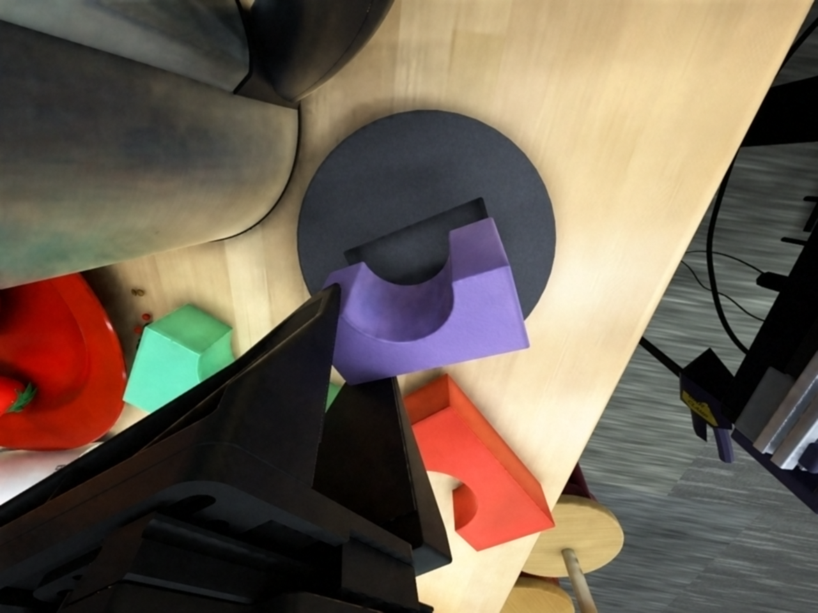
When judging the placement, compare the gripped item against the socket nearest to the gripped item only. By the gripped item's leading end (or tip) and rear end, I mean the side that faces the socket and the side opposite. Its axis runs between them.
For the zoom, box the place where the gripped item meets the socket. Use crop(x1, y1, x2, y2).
crop(290, 120, 590, 420)
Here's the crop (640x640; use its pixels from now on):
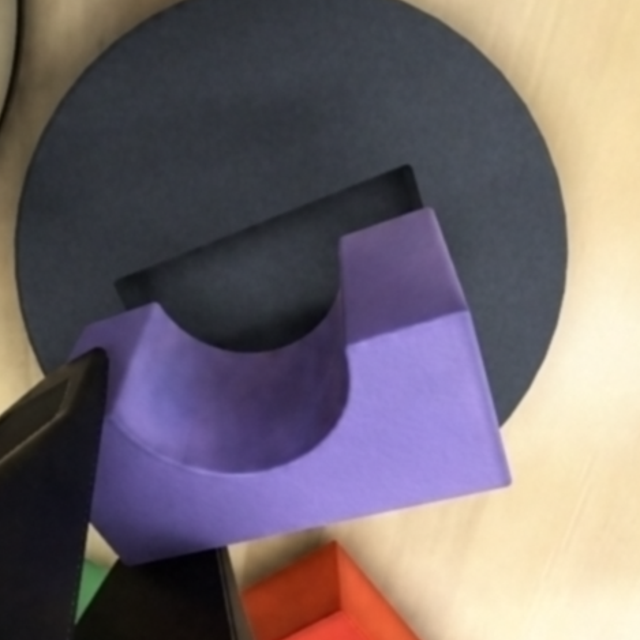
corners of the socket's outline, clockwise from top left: (111, 281), (410, 162), (455, 318), (177, 413)
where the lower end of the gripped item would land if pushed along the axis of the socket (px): (280, 300)
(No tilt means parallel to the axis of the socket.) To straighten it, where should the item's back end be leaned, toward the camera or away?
It should be leaned toward the camera.
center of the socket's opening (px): (282, 300)
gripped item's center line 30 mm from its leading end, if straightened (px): (269, 401)
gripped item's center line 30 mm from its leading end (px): (266, 435)
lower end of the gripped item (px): (275, 342)
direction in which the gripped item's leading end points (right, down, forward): [0.08, -0.62, 0.78]
